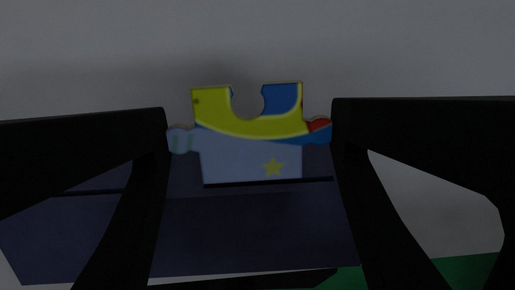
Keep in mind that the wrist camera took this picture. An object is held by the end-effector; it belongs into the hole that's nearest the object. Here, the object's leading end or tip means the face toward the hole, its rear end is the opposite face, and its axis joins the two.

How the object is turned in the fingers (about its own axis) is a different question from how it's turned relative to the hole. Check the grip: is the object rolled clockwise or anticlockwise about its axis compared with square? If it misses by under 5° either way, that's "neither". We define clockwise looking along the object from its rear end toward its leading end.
neither
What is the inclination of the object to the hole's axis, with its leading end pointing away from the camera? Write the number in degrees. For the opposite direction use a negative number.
-3
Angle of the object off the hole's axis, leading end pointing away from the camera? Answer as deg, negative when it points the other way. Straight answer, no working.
-3
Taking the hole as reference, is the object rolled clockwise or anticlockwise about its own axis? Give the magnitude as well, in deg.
Anticlockwise, 1°
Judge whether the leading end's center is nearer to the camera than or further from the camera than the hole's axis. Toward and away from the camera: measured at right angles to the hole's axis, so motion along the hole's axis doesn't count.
Nearer
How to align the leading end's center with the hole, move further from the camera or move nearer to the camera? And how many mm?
Further, 19 mm
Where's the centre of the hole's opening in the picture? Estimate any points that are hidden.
(268, 182)
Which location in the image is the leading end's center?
(252, 178)
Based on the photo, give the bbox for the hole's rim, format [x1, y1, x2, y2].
[202, 175, 334, 188]
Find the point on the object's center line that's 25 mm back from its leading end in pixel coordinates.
(247, 97)
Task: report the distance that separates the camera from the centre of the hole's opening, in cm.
12.1 cm
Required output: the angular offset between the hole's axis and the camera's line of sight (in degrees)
55°
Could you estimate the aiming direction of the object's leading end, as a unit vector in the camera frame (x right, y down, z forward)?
[0.05, 0.91, 0.42]
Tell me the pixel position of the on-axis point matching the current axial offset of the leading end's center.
(266, 147)
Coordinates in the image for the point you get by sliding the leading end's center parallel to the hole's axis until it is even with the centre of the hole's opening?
(255, 217)
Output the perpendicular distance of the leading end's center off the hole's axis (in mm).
20 mm
